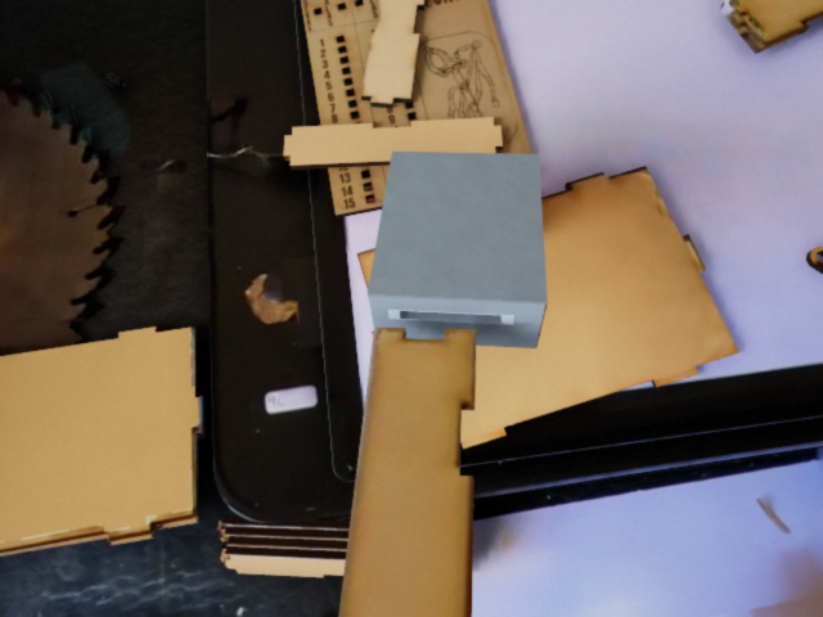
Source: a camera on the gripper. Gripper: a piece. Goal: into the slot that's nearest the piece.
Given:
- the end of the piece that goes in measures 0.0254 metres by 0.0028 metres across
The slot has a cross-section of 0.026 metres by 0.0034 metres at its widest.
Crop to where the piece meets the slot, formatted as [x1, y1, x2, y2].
[220, 187, 650, 617]
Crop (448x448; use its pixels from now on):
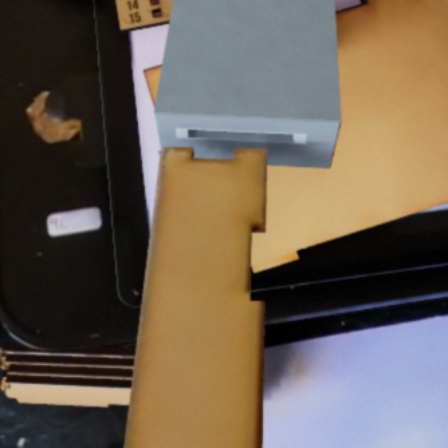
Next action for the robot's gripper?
Tilt the piece's rear end 4.5 degrees nearer to the camera, pivoting on its leading end. Roll it 2.3 degrees clockwise, as seen from its rear end. Shift the piece 0.0061 m to the right and 0.0007 m further from the camera. Then push it straight in.
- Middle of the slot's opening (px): [240, 135]
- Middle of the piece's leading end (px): [213, 150]
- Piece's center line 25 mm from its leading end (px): [206, 249]
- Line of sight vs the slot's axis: 54.3 degrees
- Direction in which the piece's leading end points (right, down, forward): [0.07, -0.85, 0.53]
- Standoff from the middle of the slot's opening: 0.0054 m
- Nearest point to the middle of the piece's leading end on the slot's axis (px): [239, 154]
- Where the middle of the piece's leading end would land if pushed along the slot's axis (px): [215, 132]
